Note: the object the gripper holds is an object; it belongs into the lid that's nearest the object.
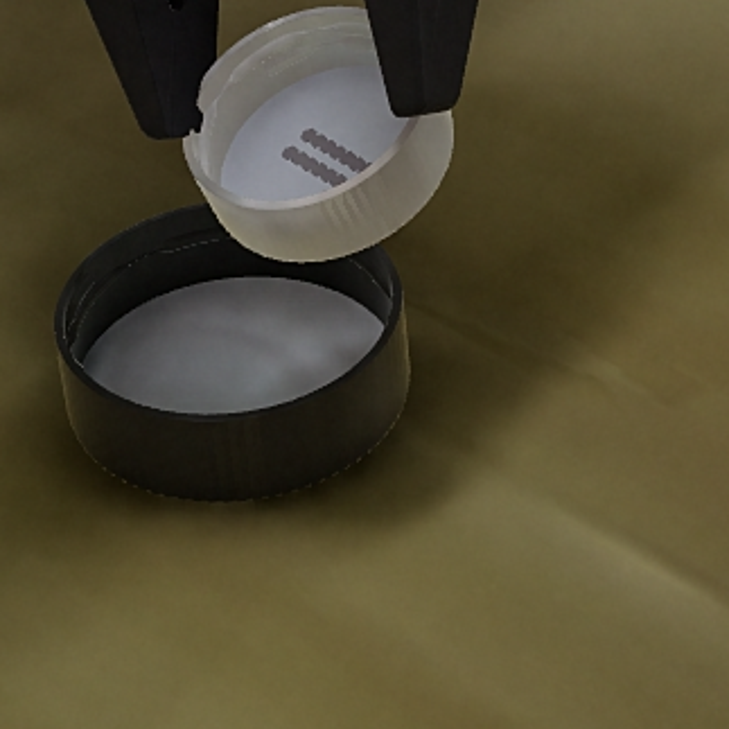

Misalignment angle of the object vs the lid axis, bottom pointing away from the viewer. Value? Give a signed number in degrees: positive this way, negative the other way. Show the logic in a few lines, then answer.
If it were straight, the object would be seen about 53° from end-on
It's seen about 44° from end-on
Its back end leans 53 - 44 = 9° toward the viewer, so its bottom points away from the viewer
So: 9
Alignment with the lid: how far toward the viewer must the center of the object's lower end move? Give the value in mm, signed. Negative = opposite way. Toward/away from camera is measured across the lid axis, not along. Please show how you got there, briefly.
Bottom at (334, 163), lid at (227, 306)
Gap along the axis ≈ 31.8 mm
Pushed straight in, it lands at (358, 370)
Its miss has a component of 79.8 px toward the viewer
Scale that way ≈ 5.18 px/mm
Offset = 79.8 / 5.18 = 15.4 mm
So: -15.4
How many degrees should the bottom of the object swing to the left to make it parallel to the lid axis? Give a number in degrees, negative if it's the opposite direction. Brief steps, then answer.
Bottom at (334, 163)
10 mm back along its center line: (306, 110)
If it were straight, that would be at (327, 96)
The difference has a component of 22.2 px to the left
At about 8.61 px/mm, that's 22.2 / 8.61 = 2.6 mm
Its back end leans asin(2.6 / 10) = 15° that way, so its bottom points to the right
So: 15
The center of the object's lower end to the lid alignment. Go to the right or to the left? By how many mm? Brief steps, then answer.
Bottom at (334, 163), lid at (227, 306)
Gap along the axis ≈ 31.8 mm
Pushed straight in, it lands at (358, 370)
Its miss has a component of 121.9 px to the right
Scale that way ≈ 8.19 px/mm
Offset = 121.9 / 8.19 = 14.9 mm
So: 14.9 mm left
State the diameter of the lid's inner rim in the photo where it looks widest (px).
333
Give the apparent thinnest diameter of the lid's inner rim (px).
207
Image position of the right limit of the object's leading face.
(456, 126)
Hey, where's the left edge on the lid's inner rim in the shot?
(61, 326)
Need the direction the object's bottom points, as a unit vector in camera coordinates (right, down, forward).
[0.36, 0.61, 0.71]
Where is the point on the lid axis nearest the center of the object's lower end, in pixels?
(200, 101)
